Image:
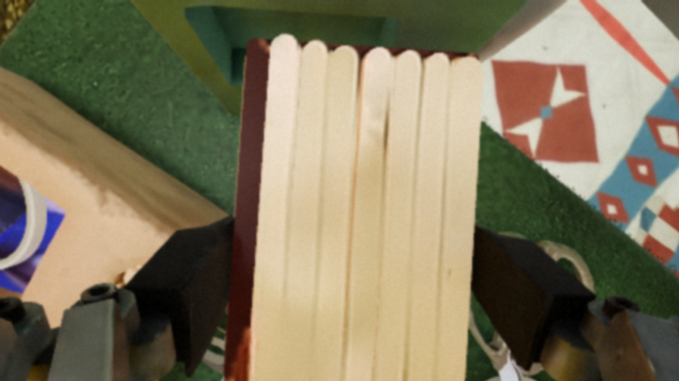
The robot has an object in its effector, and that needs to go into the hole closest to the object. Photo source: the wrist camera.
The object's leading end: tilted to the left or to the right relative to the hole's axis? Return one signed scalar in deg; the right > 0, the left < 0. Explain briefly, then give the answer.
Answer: Leading end at [355, 85]
50 mm back along its center line: [351, 207]
If it were straight, that would be at [353, 207]
The difference has a component of 2.8 px to the left
At about 2.43 px/mm, that's 2.8 / 2.43 = 1.2 mm
Its rear end leans asin(1.2 / 50) = 1° that way, so its leading end points to the right
Answer: +1
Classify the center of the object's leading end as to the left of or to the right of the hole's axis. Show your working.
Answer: Leading end at [355, 85], hole at [299, 59]
Gap along the axis ≈ 15.3 mm
Pushed straight in, it lands at [356, 48]
Its miss has a component of 56.1 px to the right
Scale that way ≈ 2.35 px/mm
Offset = 56.1 / 2.35 = 23.9 mm
Answer: right
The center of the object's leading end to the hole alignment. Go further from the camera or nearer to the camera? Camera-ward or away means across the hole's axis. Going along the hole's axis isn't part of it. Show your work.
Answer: Leading end at [355, 85], hole at [299, 59]
Gap along the axis ≈ 15.3 mm
Pushed straight in, it lands at [356, 48]
Its miss has a component of 14.0 px nearer to the camera
Scale that way ≈ 1.06 px/mm
Offset = 14.0 / 1.06 = 13.2 mm
Answer: further
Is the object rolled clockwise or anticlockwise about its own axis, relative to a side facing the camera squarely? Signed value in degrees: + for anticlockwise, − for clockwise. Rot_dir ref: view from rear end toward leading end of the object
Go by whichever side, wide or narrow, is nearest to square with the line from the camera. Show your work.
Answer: Across its leading end, its midline runs from [262, 79] to [445, 91]
Square to the camera, that would run from [263, 82] to [448, 88]
So it's rolled about 5° clockwise
Answer: -5
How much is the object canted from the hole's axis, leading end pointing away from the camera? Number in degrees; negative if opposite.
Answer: +1
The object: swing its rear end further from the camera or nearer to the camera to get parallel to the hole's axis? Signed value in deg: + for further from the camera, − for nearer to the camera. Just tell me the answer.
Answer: +1
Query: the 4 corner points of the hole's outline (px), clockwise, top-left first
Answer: [175, 3], [407, 19], [371, 92], [230, 85]
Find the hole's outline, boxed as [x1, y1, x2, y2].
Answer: [175, 3, 407, 92]
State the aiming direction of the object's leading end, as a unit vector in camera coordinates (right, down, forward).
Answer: [0.04, -1.00, 0.01]
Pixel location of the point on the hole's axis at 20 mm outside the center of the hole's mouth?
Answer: [299, 104]
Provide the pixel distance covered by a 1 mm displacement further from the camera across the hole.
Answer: 1.0
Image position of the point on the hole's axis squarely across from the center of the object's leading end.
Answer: [299, 94]
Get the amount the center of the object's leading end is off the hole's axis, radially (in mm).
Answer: 27.3 mm
